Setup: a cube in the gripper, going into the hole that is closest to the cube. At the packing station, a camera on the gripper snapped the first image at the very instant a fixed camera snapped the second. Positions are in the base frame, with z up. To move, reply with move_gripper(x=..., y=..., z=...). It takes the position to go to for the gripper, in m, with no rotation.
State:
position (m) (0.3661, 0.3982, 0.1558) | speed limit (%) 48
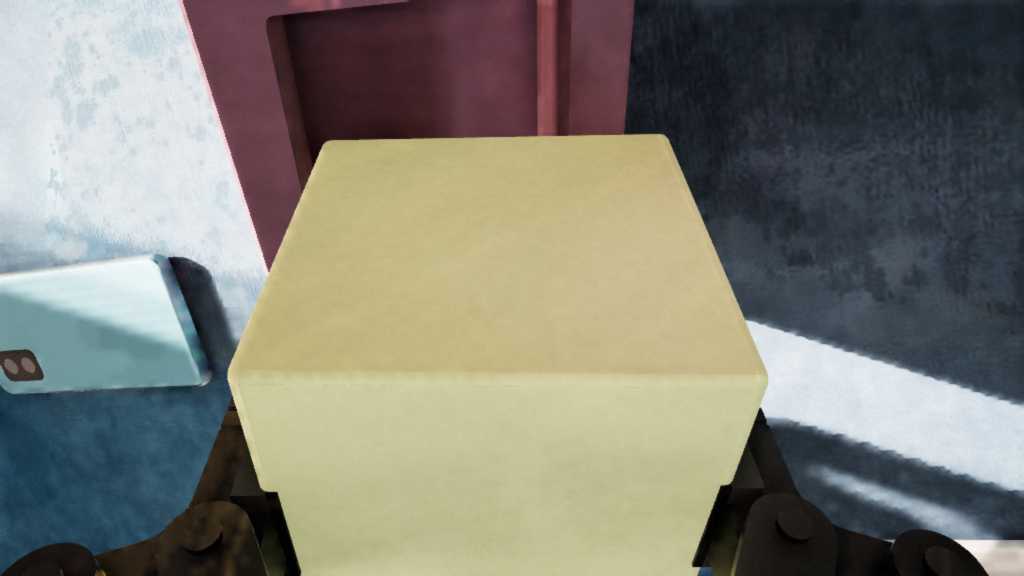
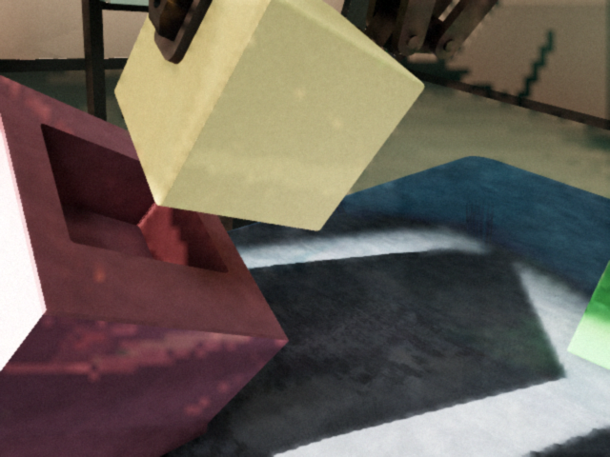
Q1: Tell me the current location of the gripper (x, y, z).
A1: (0.3661, 0.3982, 0.1558)

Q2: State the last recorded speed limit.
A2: 48%

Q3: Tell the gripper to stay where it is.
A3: move_gripper(x=0.3661, y=0.3982, z=0.1558)
